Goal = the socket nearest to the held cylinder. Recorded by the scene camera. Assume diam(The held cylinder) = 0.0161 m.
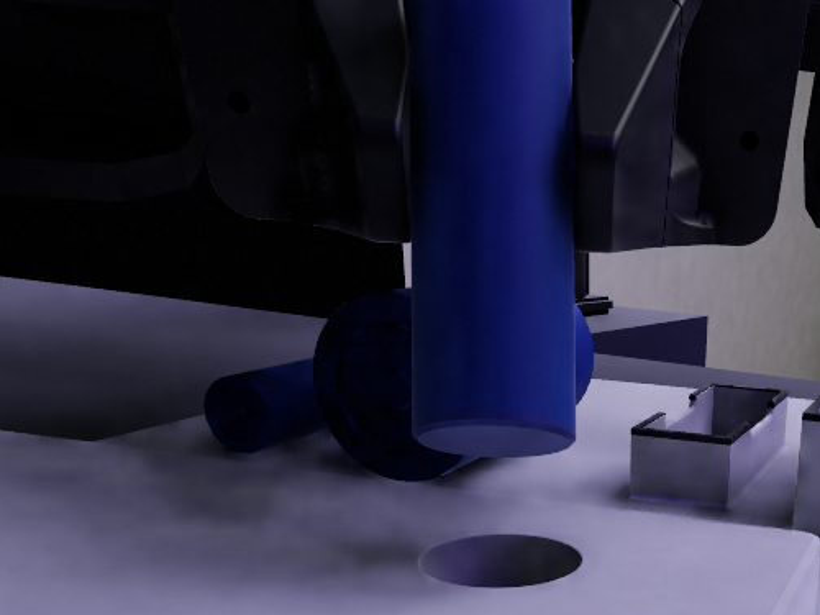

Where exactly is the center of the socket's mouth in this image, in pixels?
x=501, y=558

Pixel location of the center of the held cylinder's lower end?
x=495, y=442

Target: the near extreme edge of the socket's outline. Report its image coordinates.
x=502, y=586

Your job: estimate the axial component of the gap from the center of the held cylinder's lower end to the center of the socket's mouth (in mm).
12.4

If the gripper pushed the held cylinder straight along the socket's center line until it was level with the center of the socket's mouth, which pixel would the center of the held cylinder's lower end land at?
x=499, y=559

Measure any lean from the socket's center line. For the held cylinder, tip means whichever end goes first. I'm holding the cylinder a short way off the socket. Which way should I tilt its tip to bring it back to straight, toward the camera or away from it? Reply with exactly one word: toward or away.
away

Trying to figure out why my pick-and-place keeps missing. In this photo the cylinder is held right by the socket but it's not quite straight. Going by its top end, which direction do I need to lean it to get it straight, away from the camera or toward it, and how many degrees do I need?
Toward the camera, 25°

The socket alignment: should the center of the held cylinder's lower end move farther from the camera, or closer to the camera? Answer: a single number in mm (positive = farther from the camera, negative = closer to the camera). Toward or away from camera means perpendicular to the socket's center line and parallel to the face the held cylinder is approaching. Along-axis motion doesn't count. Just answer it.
0.3

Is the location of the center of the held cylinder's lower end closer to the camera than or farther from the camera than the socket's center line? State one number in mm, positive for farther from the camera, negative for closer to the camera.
-0.3

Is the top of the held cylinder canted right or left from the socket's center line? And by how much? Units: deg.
1° right

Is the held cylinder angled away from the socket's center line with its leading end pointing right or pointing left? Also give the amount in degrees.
1° left
